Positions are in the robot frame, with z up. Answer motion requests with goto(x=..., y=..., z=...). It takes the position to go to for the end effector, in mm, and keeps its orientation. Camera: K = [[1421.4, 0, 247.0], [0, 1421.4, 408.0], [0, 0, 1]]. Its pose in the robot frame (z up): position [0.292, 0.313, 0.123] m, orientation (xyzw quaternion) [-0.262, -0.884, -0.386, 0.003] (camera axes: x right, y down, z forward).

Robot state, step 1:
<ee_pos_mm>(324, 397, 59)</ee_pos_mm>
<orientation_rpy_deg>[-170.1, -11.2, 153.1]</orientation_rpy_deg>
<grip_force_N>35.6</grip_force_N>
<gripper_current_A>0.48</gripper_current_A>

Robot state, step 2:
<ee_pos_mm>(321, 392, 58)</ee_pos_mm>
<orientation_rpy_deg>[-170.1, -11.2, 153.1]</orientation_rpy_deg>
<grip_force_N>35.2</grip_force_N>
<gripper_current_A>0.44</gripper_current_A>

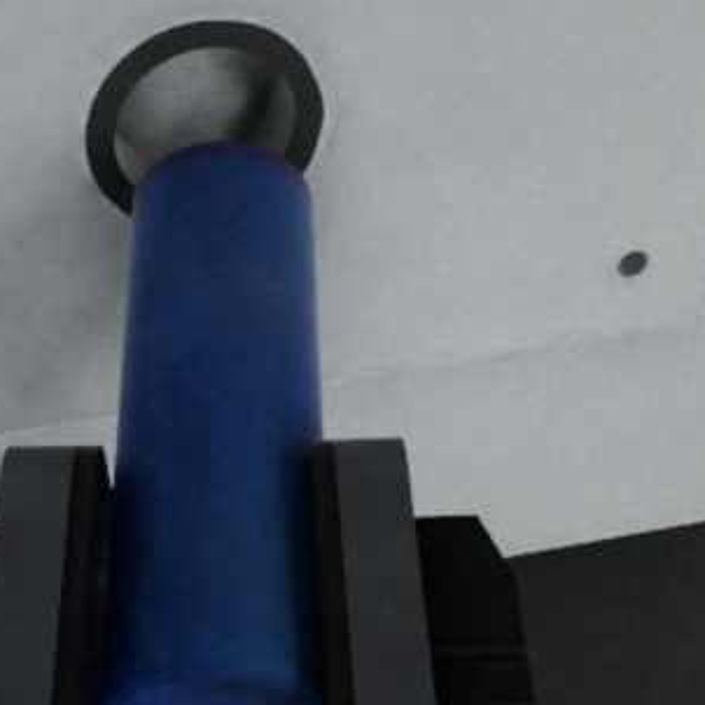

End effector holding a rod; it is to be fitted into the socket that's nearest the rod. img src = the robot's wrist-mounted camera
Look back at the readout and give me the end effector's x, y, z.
(321, 392, 58)
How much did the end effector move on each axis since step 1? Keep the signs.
(-3, -5, -1)
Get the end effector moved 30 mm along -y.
goto(x=321, y=362, z=58)
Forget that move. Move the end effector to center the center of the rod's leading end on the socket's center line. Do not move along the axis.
goto(x=319, y=388, z=58)
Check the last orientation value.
[-170.1, -11.2, 153.1]
